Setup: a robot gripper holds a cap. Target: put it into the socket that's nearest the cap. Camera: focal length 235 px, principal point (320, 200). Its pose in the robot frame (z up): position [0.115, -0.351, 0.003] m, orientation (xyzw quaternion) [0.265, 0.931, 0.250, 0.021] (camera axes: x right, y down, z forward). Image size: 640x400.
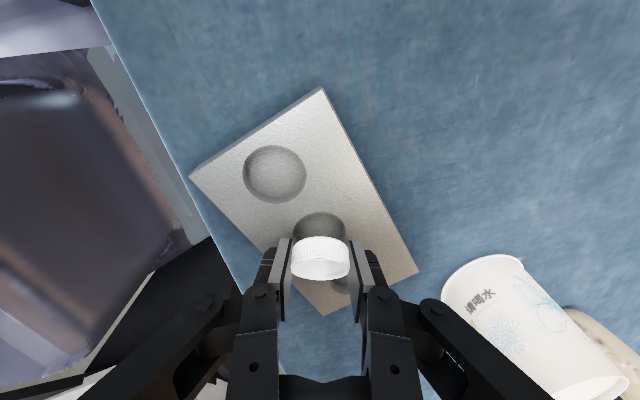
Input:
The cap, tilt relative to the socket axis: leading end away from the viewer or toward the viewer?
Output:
Toward
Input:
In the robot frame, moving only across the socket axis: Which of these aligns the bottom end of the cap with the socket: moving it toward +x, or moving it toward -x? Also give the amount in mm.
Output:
-x, 0.4 mm
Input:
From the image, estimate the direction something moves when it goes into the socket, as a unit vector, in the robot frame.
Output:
[0.00, 0.00, -1.00]
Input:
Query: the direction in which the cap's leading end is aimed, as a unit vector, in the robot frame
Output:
[-0.29, -0.30, -0.91]
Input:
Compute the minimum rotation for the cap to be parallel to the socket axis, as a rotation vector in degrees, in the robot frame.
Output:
[18, -17, 0]
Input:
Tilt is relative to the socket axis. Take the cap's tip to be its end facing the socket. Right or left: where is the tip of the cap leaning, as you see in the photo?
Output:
right
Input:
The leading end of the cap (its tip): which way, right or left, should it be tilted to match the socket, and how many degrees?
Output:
Left, 8°
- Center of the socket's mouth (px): (319, 234)
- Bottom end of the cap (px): (320, 247)
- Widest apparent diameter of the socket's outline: 54 px
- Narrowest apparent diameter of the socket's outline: 43 px
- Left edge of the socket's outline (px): (292, 238)
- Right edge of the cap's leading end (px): (347, 247)
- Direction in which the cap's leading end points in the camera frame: [0.01, -0.80, 0.60]
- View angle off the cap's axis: 64°
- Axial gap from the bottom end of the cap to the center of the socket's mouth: 12.2 mm
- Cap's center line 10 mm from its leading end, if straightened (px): (322, 260)
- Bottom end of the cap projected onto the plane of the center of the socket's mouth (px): (318, 234)
